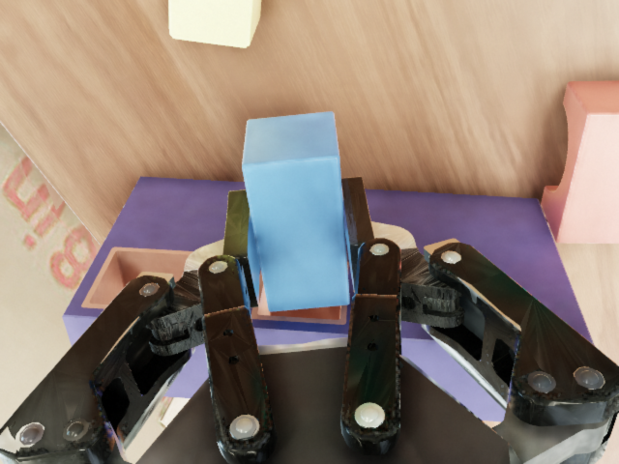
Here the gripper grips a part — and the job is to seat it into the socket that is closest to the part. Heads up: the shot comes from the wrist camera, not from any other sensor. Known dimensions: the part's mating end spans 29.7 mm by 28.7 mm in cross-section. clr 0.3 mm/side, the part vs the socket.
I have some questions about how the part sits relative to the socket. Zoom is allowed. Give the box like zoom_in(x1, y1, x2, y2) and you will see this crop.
zoom_in(140, 70, 440, 370)
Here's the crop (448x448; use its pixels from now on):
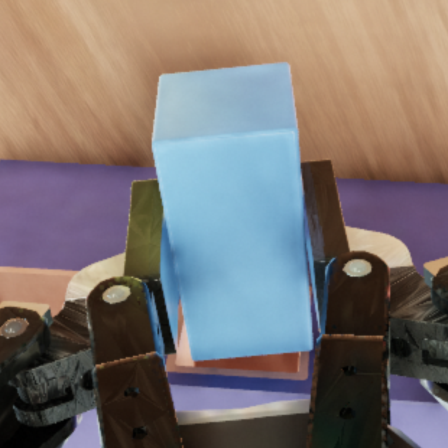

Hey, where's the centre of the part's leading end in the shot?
[251, 315]

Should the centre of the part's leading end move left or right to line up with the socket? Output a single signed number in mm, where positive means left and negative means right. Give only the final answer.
+2.2

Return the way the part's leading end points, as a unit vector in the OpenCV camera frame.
[0.09, 0.79, 0.61]

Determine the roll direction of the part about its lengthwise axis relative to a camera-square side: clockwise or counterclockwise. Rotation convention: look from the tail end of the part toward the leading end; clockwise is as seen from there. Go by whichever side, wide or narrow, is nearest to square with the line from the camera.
Clockwise

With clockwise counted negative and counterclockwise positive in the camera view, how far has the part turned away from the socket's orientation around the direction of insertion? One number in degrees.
+6°

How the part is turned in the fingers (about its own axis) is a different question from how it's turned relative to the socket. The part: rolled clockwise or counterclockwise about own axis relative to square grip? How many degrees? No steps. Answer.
1° clockwise

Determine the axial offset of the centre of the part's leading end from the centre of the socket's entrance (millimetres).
3.5

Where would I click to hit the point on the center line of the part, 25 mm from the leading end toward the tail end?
[240, 234]

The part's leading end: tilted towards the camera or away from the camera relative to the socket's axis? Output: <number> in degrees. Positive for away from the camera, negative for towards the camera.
0

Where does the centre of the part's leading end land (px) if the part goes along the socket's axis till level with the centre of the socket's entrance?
[250, 325]
